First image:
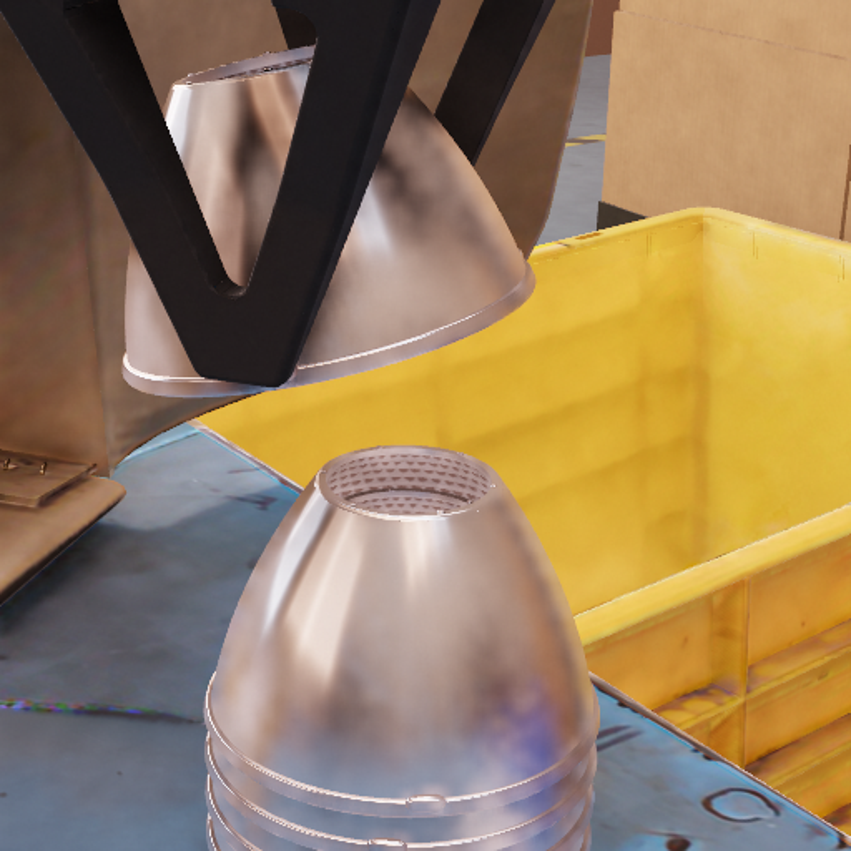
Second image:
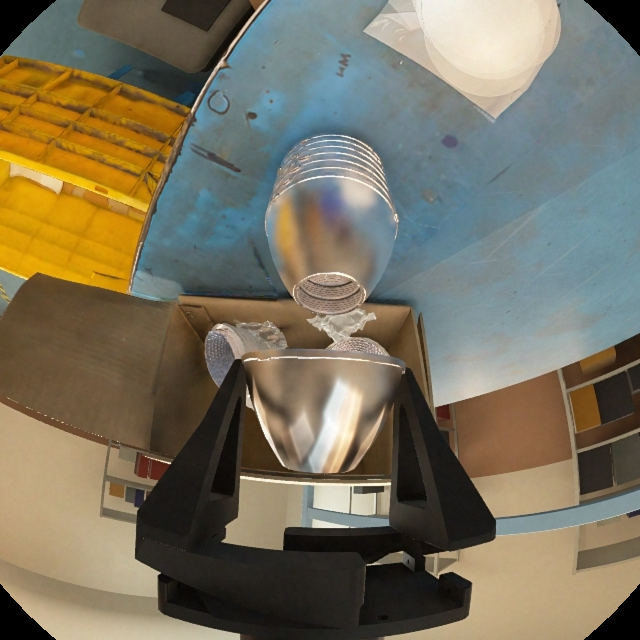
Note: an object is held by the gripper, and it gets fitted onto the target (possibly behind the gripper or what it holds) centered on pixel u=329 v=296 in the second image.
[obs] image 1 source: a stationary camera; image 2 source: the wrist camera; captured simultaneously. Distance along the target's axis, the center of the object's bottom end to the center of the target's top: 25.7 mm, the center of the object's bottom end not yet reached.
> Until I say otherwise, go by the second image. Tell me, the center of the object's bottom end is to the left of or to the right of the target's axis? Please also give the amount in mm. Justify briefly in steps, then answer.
Leading end at [323, 364], target at [329, 296]
Gap along the axis ≈ 25.7 mm
Pushed straight on, it lands at [325, 314]
Its miss has a component of 3.4 px to the left
Scale that way ≈ 2.17 px/mm
Offset = 3.4 / 2.17 = 1.6 mm
So: 1.6 mm left

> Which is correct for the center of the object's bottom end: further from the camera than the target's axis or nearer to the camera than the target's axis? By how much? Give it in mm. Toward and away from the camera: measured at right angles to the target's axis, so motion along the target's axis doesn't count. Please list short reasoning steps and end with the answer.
The second image: leading end at [323, 364], target at [329, 296]
The first image: leading end at [329, 324], target at [408, 479]
Let g be the gap along the axis, d the offset away from the second image's camera, and s the offset to the right in the second image
s ≈ -1.6 mm
In the second image it looks 29.6 mm out along the axis: 0.81 g + 0.58 d = 29.6
In the first image it looks -14.1 mm across the axis (right is positive): -0.97 d - 0.25 s = -14.1
Solving: g = 25.8 mm, d = 14.9 mm
So: 14.9 mm further

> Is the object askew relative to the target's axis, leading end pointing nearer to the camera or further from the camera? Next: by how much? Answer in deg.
14° nearer

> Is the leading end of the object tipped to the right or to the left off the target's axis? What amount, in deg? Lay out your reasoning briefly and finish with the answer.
Leading end at [323, 364]
30 mm back along its center line: [320, 432]
If it were straight, that would be at [320, 431]
The difference has a component of 0.4 px to the left
At about 2.4 px/mm, that's 0.4 / 2.4 = 0.2 mm
Its tail end leans asin(0.2 / 30) = 0° that way
So: 0°
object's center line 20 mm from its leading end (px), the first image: [302, 210]
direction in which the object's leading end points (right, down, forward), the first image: [0.21, 0.93, 0.29]
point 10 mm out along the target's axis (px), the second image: [328, 315]
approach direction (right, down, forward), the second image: [0.04, -0.86, 0.51]
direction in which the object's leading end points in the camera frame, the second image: [0.05, -0.96, 0.28]
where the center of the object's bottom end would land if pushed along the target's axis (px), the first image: [328, 464]
